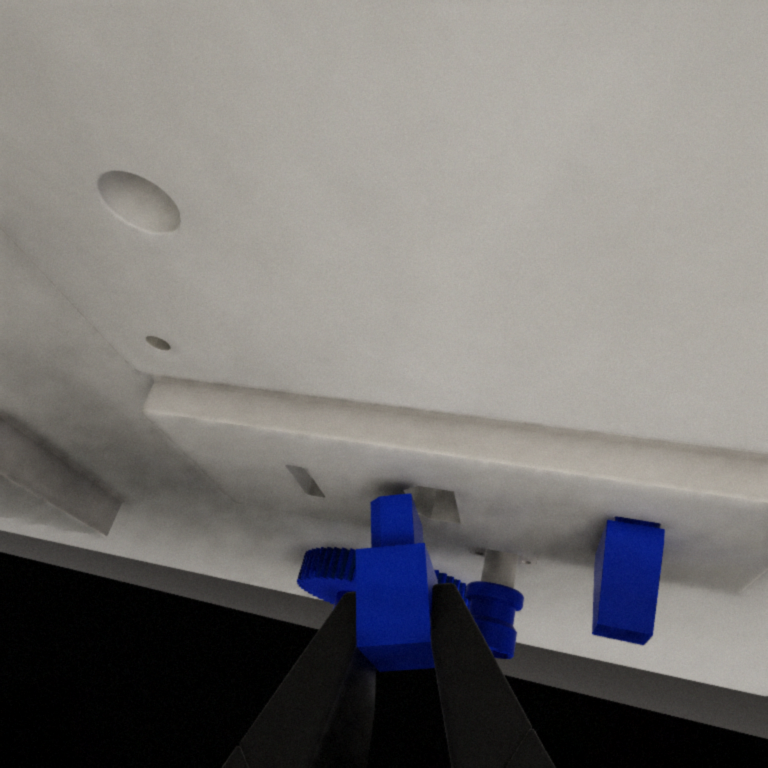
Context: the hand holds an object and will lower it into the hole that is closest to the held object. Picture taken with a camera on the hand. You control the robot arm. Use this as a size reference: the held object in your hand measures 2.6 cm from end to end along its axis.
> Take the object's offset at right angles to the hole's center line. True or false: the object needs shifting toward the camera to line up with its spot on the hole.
False

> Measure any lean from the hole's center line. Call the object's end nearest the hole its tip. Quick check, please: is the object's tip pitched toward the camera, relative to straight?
No

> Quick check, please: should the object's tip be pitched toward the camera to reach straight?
Yes

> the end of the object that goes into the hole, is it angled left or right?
left

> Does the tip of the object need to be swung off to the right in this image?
Yes.
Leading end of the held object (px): (396, 512)
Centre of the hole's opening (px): (432, 505)
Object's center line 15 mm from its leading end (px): (400, 591)
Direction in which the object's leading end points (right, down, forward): [-0.03, -0.83, 0.56]
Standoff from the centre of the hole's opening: 4.6 mm
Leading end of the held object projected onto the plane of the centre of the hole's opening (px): (402, 490)
